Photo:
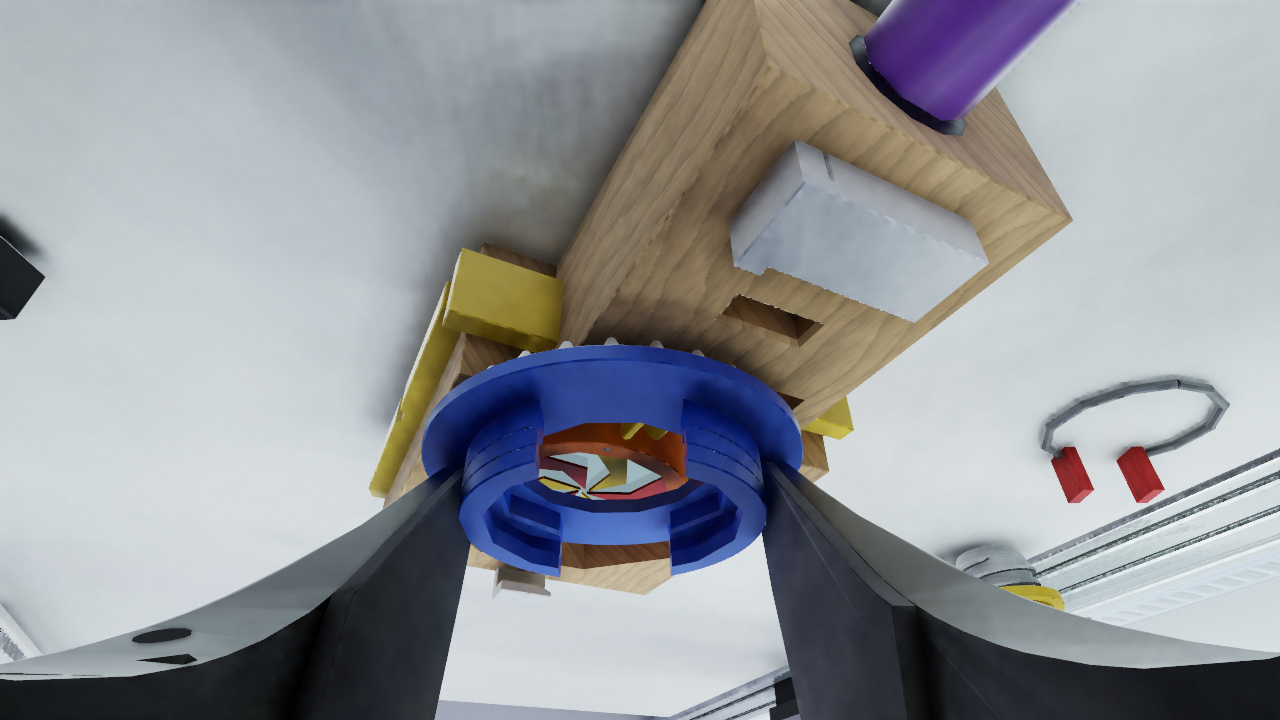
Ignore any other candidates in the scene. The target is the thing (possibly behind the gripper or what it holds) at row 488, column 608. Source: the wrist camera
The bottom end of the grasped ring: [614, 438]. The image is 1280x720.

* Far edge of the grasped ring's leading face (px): [612, 509]
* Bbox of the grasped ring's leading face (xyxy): [445, 336, 779, 509]
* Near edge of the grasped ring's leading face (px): [617, 334]
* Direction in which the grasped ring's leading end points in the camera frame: [-0.02, -0.80, 0.61]
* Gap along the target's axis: 1.4 mm
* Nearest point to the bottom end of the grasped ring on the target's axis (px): [607, 493]
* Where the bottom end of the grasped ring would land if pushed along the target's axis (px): [614, 433]
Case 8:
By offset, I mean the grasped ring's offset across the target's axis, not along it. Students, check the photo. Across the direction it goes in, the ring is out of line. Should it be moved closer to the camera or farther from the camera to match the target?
Farther
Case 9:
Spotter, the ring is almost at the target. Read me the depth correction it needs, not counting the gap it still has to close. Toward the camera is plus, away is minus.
-26.9 mm
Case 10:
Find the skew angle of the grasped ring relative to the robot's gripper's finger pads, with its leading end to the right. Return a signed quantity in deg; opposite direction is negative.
0.5
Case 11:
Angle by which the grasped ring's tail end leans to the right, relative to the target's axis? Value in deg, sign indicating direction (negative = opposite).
0.9
